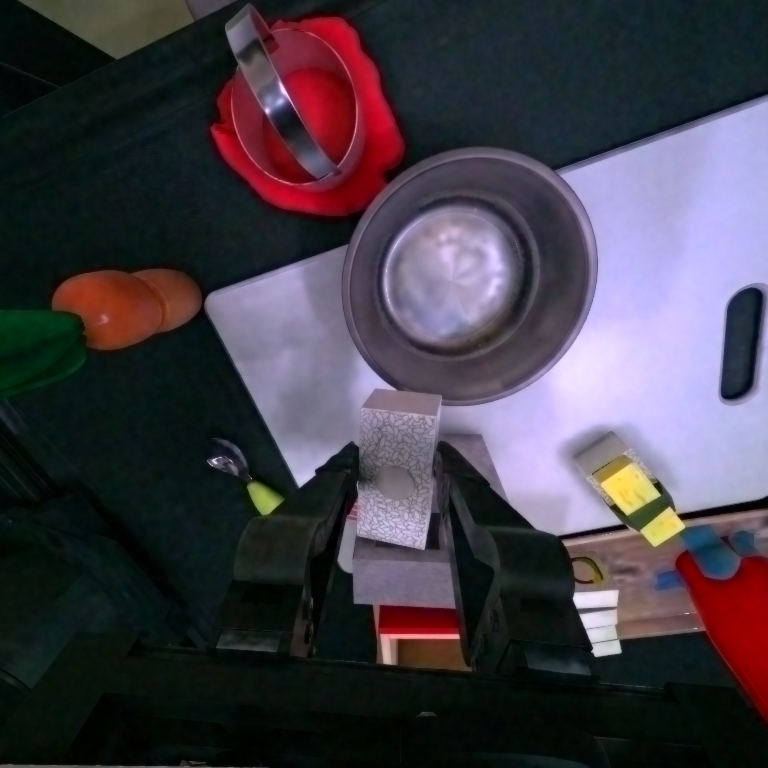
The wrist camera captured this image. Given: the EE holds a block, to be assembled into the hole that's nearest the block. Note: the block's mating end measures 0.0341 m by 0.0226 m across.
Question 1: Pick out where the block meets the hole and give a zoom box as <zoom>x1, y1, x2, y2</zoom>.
<zoom>300, 360, 520, 580</zoom>
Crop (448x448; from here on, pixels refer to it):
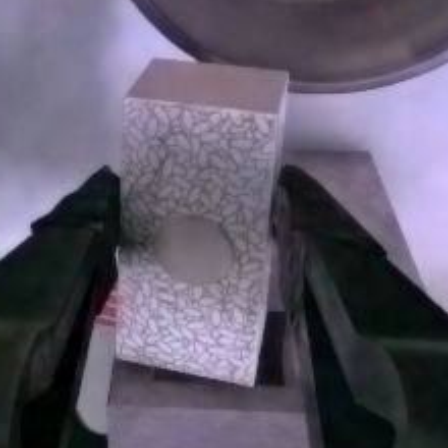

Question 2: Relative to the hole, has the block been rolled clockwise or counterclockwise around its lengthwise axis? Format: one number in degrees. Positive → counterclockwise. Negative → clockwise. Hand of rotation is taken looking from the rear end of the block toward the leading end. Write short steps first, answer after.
Across its leading end, its midline runs from (128, 325) to (260, 351)
Matched to the hole, that would run from (125, 335) to (260, 341)
So it's rolled about 12° clockwise
=> -12

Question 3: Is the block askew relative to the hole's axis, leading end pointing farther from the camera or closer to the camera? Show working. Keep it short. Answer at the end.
If it were straight, the block would be seen about 43° from end-on
It's seen about 46° from end-on
Its rear end leans 46 - 43 = 3° farther from the camera, so its leading end points closer to the camera
=> Closer

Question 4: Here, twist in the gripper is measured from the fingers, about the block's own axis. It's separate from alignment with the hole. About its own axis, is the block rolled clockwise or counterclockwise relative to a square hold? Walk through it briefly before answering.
Across its leading end, its midline runs from (128, 325) to (260, 351)
Square in the fingers, that would run from (125, 335) to (260, 341)
So it's rolled about 11° clockwise
=> Clockwise

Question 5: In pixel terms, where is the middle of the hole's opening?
(222, 344)

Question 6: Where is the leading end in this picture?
(192, 338)

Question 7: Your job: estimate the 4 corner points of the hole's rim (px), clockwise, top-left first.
(155, 306), (286, 311), (297, 387), (149, 380)

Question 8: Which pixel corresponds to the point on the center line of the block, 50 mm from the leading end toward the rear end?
(198, 165)

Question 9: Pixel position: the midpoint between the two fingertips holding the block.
(199, 186)

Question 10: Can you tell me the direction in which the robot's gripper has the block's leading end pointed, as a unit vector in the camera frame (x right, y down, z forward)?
[-0.02, 0.93, 0.37]

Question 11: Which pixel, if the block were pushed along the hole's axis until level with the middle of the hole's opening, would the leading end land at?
(192, 342)

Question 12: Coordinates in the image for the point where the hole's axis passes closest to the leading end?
(222, 340)

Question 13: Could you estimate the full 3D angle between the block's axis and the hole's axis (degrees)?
3°
